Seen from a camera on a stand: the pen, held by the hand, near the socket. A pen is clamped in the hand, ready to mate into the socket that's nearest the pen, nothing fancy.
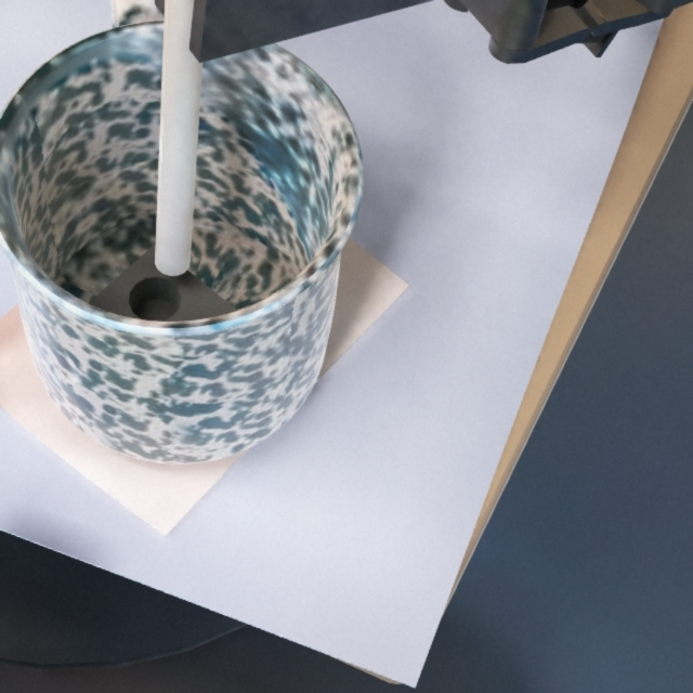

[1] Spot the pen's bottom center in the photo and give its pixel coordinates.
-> (172, 266)
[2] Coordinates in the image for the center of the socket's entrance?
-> (154, 299)
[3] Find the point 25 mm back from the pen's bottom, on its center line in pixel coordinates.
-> (175, 205)
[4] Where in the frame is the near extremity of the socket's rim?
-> (155, 322)
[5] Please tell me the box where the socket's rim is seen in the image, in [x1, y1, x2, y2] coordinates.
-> [128, 277, 180, 321]
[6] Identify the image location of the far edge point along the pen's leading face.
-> (171, 253)
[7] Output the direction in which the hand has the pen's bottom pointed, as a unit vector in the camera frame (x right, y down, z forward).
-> [-0.10, 0.57, 0.81]
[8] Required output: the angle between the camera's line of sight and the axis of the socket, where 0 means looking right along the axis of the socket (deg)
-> 30°
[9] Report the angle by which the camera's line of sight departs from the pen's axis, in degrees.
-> 37°
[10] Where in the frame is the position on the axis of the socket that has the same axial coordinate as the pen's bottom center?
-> (154, 289)
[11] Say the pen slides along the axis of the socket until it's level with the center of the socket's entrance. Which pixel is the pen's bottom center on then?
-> (172, 276)
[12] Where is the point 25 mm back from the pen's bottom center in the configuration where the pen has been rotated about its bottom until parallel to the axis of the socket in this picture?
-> (170, 214)
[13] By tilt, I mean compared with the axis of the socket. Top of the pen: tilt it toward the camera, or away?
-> Toward
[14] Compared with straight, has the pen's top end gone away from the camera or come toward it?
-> Away
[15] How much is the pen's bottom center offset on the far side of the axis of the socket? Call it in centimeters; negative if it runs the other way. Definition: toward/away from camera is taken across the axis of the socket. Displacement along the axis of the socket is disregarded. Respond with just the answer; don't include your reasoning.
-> 0.66
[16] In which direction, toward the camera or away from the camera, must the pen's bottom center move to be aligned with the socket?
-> toward
